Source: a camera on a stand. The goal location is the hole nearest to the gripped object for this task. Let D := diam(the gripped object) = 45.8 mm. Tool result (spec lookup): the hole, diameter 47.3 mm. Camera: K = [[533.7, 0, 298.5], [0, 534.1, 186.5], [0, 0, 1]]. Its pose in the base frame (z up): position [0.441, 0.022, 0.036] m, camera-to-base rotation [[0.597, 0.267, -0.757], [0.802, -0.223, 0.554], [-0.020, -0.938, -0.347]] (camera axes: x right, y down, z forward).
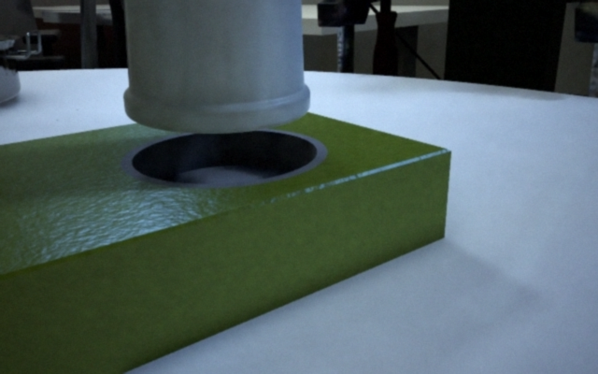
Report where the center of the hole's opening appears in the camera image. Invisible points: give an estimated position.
(226, 152)
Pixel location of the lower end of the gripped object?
(219, 109)
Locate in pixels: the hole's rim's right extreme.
(315, 147)
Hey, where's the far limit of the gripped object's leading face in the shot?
(218, 90)
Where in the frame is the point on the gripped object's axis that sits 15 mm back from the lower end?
(216, 48)
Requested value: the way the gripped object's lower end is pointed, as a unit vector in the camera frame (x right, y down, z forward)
[-0.01, 0.93, 0.38]
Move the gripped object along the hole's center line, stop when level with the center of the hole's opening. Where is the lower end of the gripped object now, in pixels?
(222, 152)
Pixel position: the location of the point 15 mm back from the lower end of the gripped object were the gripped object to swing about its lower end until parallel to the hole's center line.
(215, 48)
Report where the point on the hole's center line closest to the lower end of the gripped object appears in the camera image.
(223, 109)
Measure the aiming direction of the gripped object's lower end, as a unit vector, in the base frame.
[-0.04, 0.00, -1.00]
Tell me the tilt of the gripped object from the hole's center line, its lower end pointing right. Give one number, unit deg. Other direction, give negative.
-1
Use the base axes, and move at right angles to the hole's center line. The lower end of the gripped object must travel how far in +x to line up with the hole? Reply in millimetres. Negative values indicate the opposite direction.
0.8
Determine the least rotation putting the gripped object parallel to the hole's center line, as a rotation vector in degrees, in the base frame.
[0, -3, 0]
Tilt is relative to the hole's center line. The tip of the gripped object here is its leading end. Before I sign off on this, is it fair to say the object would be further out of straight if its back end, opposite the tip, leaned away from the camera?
No
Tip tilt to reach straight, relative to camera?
2° toward the camera.
